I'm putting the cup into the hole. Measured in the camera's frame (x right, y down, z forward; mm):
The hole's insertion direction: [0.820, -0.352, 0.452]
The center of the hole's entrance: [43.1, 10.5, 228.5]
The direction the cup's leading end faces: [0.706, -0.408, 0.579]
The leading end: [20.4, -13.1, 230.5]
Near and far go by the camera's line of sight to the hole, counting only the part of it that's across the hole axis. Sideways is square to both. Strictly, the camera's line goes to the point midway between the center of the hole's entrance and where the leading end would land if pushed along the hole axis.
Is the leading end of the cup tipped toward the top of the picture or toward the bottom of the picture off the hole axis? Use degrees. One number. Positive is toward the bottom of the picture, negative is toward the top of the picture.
-6
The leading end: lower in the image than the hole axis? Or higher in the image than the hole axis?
Higher
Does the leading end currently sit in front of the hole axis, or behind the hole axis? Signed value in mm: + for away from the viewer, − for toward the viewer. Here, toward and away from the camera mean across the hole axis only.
5.2
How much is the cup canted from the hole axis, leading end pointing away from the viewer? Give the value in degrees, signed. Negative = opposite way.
8
